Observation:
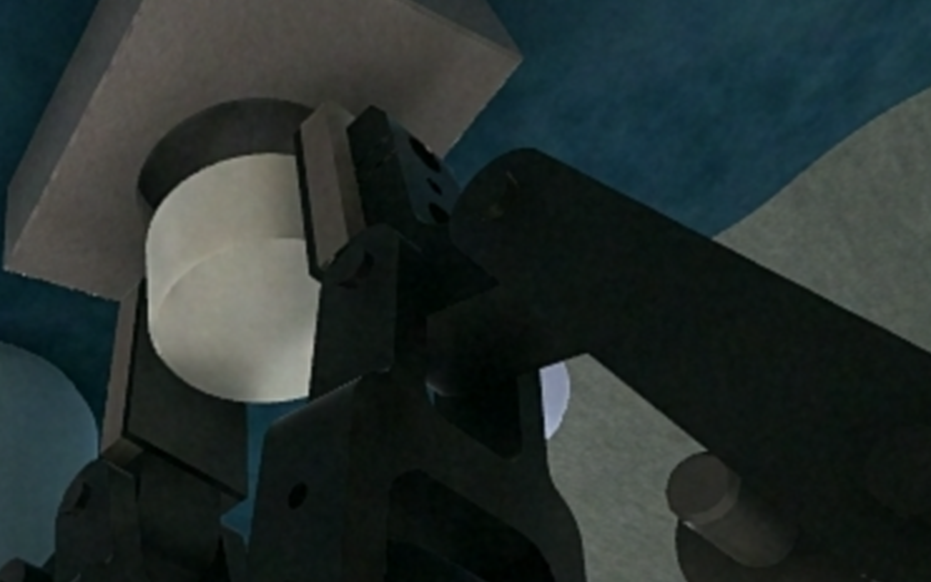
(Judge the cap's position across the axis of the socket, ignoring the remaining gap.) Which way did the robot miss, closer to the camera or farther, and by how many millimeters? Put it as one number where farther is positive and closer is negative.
-2 mm
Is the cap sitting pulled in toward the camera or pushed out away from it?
Pulled in toward the camera, 2 mm.
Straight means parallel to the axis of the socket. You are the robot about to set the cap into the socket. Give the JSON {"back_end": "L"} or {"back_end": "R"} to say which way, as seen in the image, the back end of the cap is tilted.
{"back_end": "L"}
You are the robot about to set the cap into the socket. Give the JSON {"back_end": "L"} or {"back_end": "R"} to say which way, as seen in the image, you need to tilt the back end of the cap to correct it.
{"back_end": "R"}
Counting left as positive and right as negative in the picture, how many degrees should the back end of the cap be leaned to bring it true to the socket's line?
-3°
